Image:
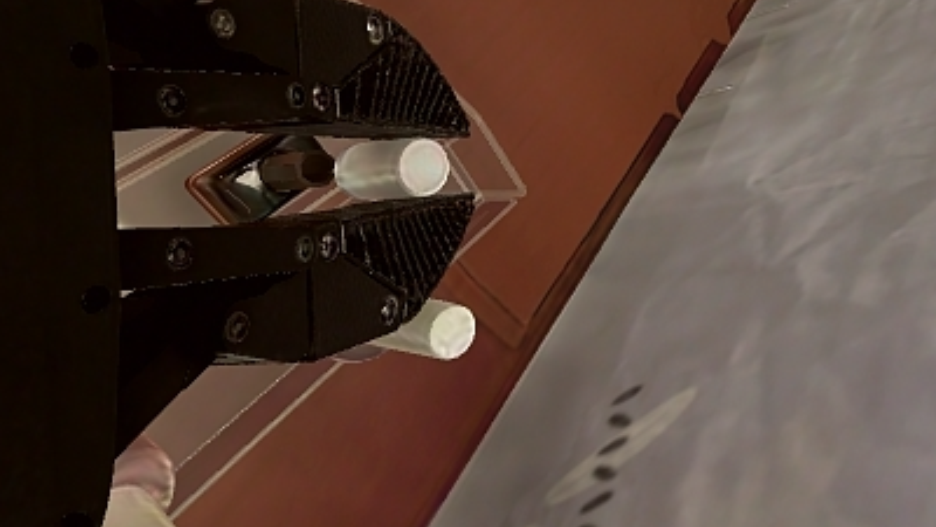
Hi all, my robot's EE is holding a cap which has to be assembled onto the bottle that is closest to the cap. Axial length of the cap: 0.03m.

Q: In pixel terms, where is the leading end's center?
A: (362, 171)
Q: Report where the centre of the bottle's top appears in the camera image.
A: (316, 168)
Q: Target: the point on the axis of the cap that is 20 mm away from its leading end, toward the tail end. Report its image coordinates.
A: (402, 168)
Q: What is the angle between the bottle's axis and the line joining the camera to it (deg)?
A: 21
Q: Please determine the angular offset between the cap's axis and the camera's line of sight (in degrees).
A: 29
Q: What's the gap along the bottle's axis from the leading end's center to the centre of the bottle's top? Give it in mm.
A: 22.8 mm
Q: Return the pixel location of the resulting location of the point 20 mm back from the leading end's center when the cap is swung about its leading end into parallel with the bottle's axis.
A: (396, 168)
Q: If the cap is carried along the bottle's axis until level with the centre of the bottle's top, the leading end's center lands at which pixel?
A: (328, 174)
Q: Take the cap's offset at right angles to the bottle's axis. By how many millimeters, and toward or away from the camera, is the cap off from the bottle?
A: 3.4 mm away from the camera.
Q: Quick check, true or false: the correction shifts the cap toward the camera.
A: True
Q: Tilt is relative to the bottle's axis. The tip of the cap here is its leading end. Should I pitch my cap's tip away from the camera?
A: Yes.
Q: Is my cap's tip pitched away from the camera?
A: No.
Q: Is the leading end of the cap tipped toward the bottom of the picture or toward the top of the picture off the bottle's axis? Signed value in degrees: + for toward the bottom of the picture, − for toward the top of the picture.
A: -1
